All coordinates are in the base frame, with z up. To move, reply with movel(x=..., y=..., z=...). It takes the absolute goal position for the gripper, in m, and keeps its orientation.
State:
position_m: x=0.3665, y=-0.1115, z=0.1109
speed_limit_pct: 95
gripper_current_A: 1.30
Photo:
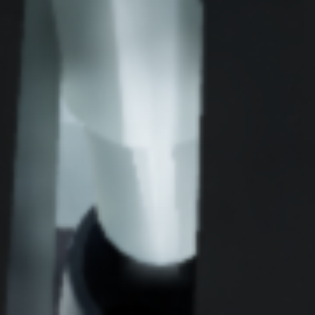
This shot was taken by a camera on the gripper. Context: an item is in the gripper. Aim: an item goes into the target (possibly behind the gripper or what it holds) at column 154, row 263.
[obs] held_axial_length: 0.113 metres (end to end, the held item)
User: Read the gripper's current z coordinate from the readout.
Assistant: 0.1109

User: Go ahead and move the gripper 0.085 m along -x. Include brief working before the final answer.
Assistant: Now at x=0.3665, y=-0.1115, z=0.1109
Move by x=-0.0850, y=0.0000, z=0.0000
x: 0.3665 - 0.0850 = 0.2815
y: -0.1115 + 0.0000 = -0.1115
z: 0.1109 + 0.0000 = 0.1109
Answer: movel(x=0.2815, y=-0.1115, z=0.1109)
